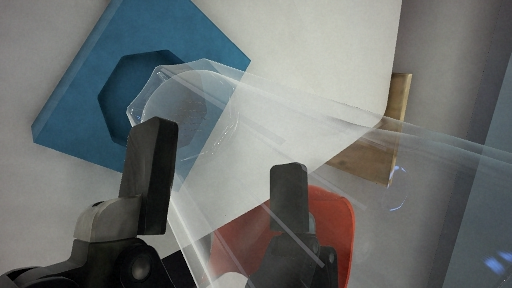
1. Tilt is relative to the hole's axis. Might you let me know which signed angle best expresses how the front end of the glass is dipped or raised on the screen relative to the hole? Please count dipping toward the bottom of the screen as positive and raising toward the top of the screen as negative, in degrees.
-11°

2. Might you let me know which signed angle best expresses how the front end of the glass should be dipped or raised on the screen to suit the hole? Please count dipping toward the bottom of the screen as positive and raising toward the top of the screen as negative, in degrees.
+11°
